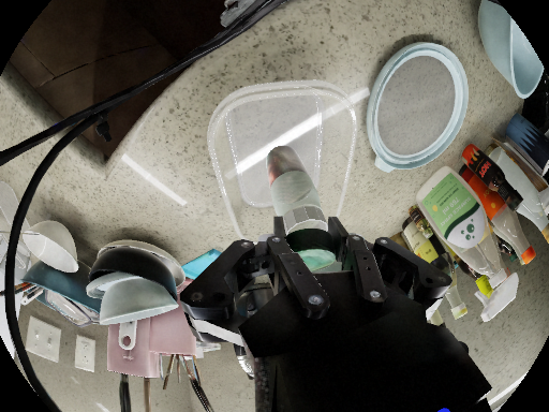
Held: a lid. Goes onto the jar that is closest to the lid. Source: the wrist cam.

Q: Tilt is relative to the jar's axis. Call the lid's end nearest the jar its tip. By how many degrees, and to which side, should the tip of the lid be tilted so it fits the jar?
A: 9.3° to the left
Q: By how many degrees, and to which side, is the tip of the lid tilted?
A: 9.3° to the right
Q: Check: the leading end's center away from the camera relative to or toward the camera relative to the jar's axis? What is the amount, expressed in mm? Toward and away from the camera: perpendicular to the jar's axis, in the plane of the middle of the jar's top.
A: Away, 2.9 mm
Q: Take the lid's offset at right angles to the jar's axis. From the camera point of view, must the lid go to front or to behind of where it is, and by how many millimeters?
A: To front, 2.9 mm
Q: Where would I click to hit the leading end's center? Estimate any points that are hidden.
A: x=307, y=242
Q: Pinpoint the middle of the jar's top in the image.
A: x=306, y=233
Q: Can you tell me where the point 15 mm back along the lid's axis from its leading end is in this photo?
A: x=309, y=259
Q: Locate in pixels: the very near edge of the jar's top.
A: x=302, y=221
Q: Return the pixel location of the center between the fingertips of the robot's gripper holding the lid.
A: x=304, y=225
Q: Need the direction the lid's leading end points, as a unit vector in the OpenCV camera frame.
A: [-0.01, -0.76, 0.65]
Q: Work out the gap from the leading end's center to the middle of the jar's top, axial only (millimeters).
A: 6.0 mm
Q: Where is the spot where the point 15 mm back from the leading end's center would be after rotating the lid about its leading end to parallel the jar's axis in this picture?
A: x=312, y=258
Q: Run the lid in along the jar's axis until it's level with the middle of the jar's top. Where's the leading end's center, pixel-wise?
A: x=305, y=236
